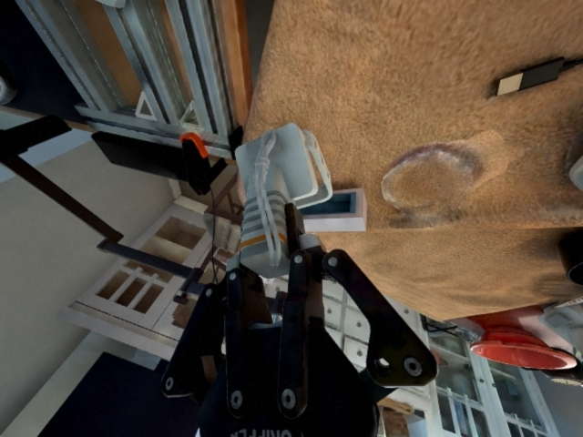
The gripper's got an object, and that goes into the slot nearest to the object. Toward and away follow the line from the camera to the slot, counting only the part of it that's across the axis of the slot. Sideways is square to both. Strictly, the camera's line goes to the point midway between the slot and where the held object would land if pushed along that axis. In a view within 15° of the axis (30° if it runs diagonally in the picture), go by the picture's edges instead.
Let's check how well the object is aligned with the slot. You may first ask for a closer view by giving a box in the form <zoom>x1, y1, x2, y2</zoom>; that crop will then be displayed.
<zoom>190, 80, 390, 280</zoom>
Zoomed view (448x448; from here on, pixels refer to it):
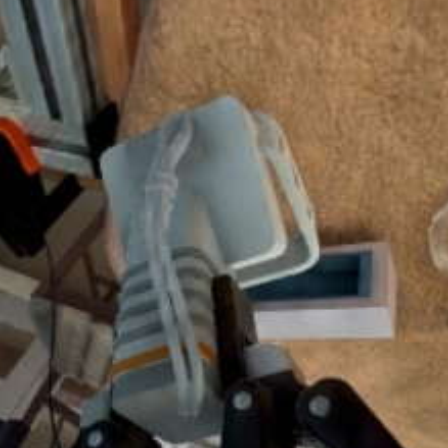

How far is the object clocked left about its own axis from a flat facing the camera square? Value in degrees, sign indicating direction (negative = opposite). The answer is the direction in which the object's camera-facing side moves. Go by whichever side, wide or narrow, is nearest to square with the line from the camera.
21

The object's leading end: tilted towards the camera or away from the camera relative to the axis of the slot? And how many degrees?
towards, 7°

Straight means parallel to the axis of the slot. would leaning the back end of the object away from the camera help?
no

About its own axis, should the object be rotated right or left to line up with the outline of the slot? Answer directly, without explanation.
left

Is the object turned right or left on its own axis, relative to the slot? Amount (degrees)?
right, 13°
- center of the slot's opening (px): (291, 278)
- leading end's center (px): (253, 268)
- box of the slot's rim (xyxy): [227, 253, 360, 300]
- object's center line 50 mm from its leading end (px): (212, 199)
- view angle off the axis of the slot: 37°
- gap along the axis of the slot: 26 mm
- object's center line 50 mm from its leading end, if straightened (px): (213, 207)
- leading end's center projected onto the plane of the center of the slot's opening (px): (269, 292)
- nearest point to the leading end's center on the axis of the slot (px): (276, 252)
